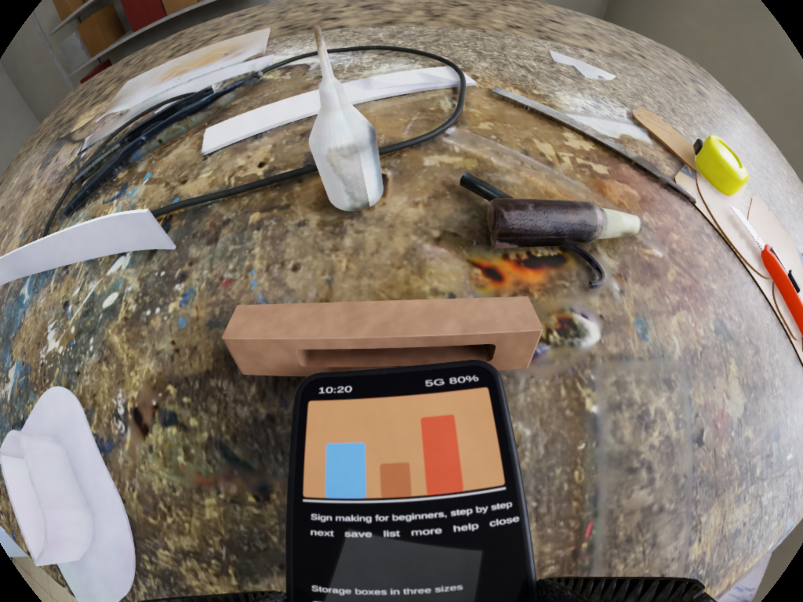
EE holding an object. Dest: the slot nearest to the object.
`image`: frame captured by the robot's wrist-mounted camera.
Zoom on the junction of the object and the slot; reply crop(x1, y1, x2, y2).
crop(270, 200, 650, 580)
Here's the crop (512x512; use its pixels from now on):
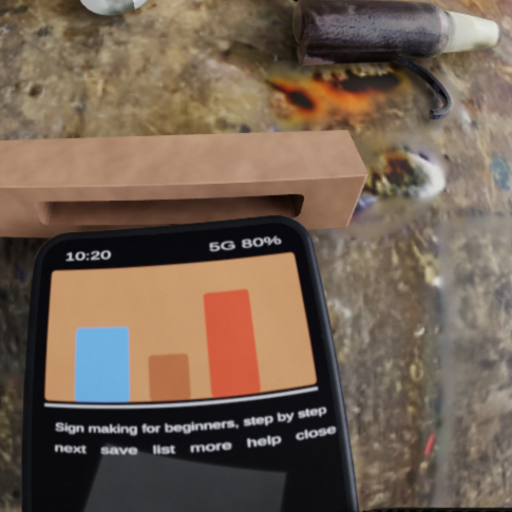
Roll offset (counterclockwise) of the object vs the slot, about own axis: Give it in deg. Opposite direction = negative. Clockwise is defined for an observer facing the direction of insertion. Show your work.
Across its leading end, its midline runs from (56,237) to (287,218)
Matched to the slot, that would run from (54,234) to (286,222)
So it's rolled about 4° counterclockwise
Answer: +4
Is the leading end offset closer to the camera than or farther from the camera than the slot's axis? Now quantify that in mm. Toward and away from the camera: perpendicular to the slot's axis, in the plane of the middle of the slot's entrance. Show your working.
Leading end at (170,230), slot at (169,212)
Gap along the axis ≈ 5.8 mm
Pushed straight in, it lands at (170,215)
Its miss has a component of 3.3 px farther from the camera
Scale that way ≈ 2.08 px/mm
Offset = 3.3 / 2.08 = 1.6 mm
Answer: farther, 1.6 mm
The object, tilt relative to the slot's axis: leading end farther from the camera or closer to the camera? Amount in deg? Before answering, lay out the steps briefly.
If it were straight, the object would be seen about 52° from end-on
It's seen about 63° from end-on
Its back end leans 63 - 52 = 11° farther from the camera, so its leading end points closer to the camera
Answer: closer, 11°
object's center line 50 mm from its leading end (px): (180,399)
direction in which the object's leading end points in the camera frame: [-0.05, -0.77, 0.64]
